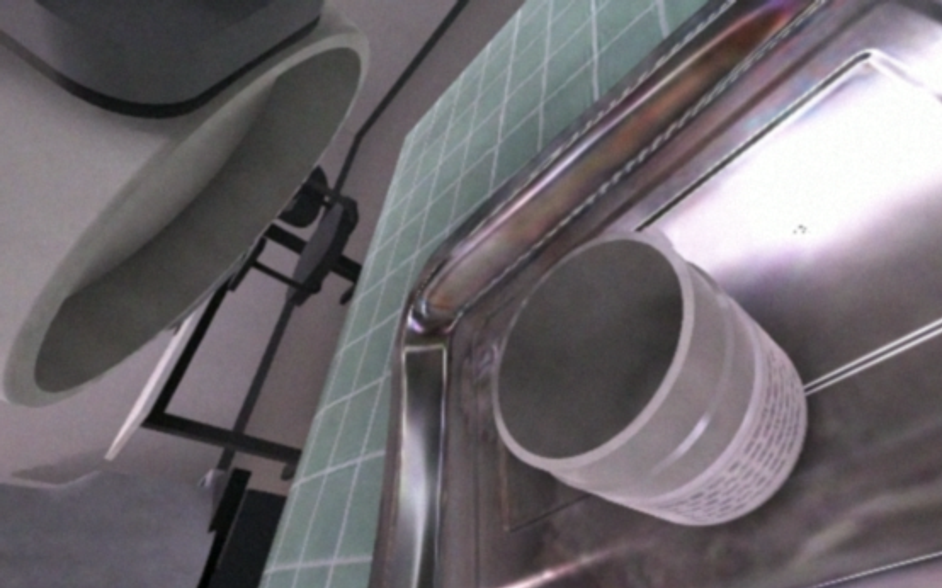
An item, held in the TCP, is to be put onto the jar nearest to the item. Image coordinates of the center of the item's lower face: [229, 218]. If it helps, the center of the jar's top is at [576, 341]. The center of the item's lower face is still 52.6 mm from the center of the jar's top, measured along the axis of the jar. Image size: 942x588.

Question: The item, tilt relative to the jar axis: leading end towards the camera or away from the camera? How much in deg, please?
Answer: 12.1° towards
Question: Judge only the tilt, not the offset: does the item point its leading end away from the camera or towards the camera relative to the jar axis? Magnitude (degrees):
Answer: 12.1° towards
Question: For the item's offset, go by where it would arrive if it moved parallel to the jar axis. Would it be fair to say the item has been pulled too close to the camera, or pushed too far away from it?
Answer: pushed
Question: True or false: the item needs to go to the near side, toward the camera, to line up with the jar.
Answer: True
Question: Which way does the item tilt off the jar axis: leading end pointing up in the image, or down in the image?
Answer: down
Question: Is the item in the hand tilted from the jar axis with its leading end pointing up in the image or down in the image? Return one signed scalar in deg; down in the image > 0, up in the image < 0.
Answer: 8.4
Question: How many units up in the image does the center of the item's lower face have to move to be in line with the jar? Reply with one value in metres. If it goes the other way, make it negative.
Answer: 0.010
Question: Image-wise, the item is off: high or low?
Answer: Low
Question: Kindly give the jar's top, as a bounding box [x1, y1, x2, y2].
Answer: [491, 231, 693, 468]
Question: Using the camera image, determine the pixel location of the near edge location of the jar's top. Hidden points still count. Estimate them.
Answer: [672, 387]
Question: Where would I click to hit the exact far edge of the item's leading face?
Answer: [265, 230]
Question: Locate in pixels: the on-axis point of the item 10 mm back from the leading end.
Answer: [141, 156]
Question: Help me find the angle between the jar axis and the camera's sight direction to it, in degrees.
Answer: 50.2
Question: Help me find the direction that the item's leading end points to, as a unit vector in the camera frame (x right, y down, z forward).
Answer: [0.70, 0.59, 0.40]
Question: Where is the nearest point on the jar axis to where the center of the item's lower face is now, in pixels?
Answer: [271, 148]
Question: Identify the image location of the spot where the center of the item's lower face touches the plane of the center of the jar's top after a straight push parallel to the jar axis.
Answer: [536, 378]
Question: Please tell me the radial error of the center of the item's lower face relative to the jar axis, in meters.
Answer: 0.011
